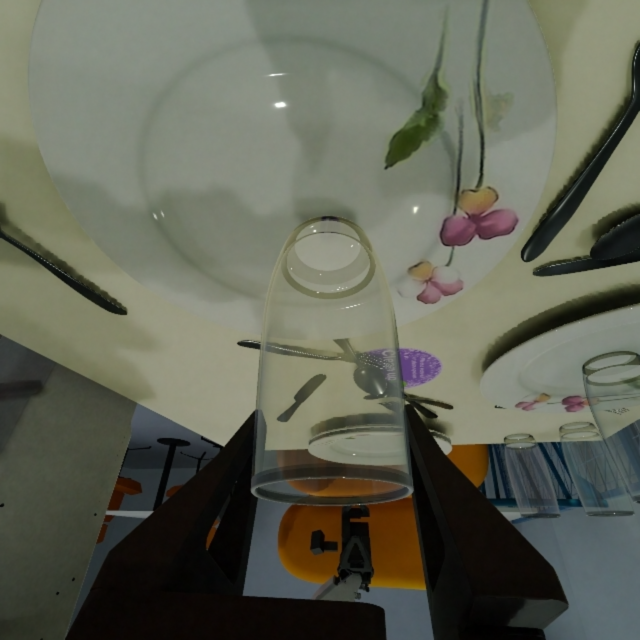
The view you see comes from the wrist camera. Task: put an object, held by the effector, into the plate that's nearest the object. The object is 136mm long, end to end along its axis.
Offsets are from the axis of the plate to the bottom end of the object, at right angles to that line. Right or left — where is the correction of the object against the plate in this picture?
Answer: Left
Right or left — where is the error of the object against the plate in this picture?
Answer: Right
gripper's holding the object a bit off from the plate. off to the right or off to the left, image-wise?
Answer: to the right
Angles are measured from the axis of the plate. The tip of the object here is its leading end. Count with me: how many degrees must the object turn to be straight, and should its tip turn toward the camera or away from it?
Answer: 3 degrees, toward the camera.
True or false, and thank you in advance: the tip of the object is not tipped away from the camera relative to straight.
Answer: False
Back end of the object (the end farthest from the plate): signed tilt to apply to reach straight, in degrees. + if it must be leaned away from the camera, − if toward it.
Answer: 3°
